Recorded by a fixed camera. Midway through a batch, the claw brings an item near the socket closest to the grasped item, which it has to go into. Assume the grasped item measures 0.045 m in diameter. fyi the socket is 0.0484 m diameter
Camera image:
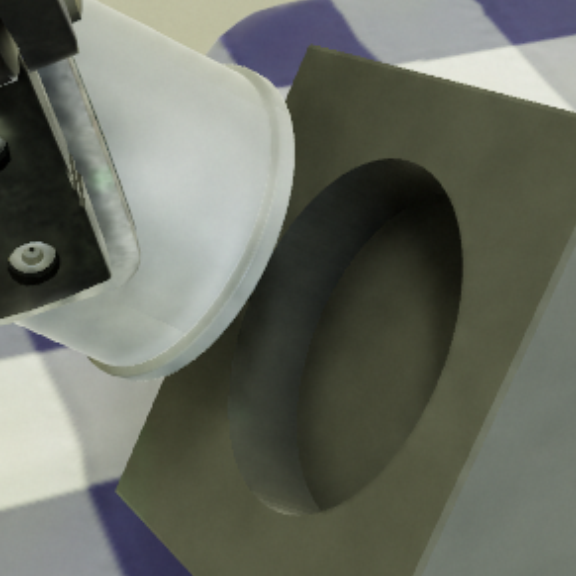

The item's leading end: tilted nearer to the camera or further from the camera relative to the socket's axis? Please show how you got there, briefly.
If it were straight, the item would be seen about 64° from end-on
It's seen about 59° from end-on
Its back end leans 64 - 59 = 5° nearer to the camera, so its leading end points further from the camera
Answer: Further
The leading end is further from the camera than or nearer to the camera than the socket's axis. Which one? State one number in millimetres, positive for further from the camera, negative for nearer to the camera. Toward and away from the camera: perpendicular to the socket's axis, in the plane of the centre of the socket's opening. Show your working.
Leading end at (183, 225), socket at (334, 333)
Gap along the axis ≈ 16.1 mm
Pushed straight in, it lands at (278, 264)
Its miss has a component of 77.9 px further from the camera
Scale that way ≈ 3.84 px/mm
Offset = 77.9 / 3.84 = 20.3 mm
Answer: 20.3
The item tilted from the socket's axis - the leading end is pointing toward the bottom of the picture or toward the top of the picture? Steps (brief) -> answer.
Leading end at (183, 225)
10 mm back along its center line: (124, 196)
If it were straight, that would be at (120, 199)
The difference has a component of 3.7 px toward the top of the picture
At about 7.61 px/mm, that's 3.7 / 7.61 = 0.5 mm
Its back end leans asin(0.5 / 10) = 3° that way, so its leading end points toward the bottom of the picture
Answer: Down
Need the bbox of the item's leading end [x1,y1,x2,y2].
[85, 72, 295, 382]
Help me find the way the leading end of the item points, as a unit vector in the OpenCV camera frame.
[0.73, 0.31, 0.61]
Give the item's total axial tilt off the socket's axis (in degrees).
6°
